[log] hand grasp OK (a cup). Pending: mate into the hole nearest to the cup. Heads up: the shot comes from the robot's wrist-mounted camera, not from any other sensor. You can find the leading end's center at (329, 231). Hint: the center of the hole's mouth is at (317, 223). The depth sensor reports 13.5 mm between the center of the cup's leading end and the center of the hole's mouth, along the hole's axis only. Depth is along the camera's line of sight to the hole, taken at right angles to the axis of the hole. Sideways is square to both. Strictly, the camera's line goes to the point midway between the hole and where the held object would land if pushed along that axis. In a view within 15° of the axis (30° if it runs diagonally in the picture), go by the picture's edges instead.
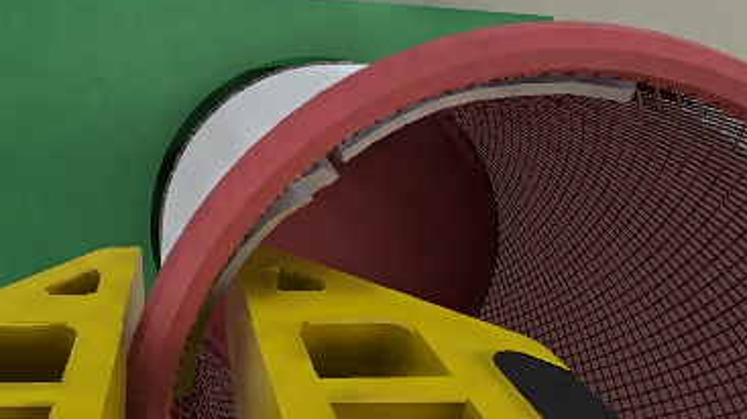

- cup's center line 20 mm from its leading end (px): (353, 256)
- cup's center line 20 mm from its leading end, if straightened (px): (360, 244)
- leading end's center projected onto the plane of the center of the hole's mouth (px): (311, 224)
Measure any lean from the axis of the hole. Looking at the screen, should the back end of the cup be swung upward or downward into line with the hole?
upward
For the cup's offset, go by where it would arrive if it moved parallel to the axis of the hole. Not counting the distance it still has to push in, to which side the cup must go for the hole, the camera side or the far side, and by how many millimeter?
To the far side, 1 mm.
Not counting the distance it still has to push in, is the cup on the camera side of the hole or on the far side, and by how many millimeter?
On the camera side, 1 mm.
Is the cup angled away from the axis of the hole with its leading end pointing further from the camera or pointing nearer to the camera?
further
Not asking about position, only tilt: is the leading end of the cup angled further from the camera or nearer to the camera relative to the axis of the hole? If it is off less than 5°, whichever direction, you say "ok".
ok
